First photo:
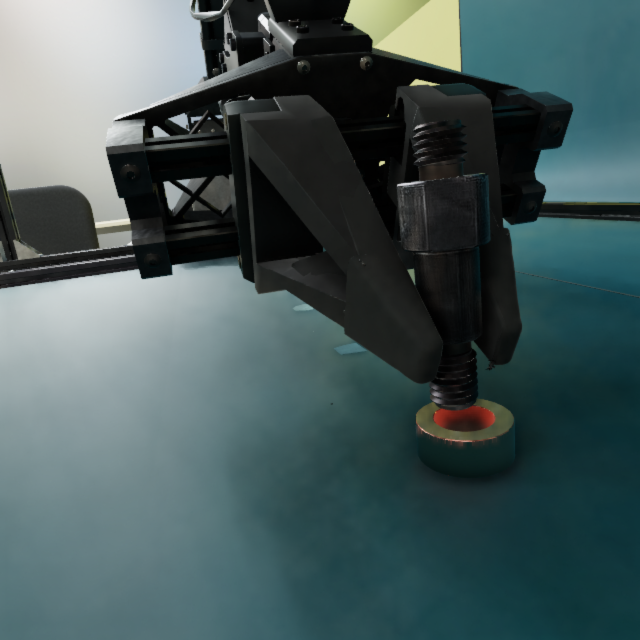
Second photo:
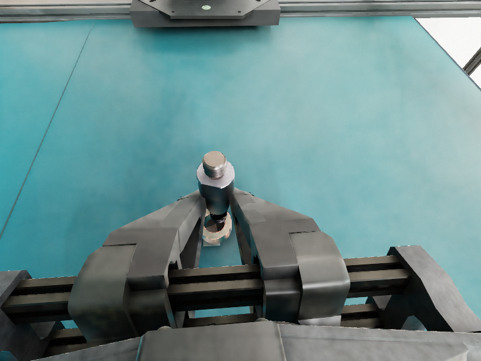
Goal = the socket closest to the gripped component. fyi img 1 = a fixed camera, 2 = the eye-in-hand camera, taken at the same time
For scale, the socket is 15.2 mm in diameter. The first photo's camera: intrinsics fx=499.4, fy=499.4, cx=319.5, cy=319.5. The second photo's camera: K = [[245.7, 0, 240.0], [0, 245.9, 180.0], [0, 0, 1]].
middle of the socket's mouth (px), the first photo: [463, 417]
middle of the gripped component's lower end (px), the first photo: [453, 401]
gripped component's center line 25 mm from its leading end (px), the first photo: [447, 306]
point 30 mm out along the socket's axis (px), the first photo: [459, 306]
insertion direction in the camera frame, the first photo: [0.11, 0.96, 0.26]
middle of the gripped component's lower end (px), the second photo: [219, 216]
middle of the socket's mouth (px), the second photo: [214, 222]
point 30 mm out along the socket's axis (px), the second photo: [211, 203]
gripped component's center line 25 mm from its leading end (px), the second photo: [217, 199]
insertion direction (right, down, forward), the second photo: [-0.03, 0.53, 0.84]
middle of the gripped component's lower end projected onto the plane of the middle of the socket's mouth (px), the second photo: [219, 219]
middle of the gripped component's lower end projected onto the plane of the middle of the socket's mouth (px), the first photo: [454, 423]

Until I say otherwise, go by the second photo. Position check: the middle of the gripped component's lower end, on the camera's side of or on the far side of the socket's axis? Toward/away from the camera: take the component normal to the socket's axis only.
far side

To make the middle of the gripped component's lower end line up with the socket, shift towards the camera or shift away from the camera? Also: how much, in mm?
1 mm towards

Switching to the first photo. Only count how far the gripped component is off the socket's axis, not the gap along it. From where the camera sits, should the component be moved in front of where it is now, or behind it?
behind
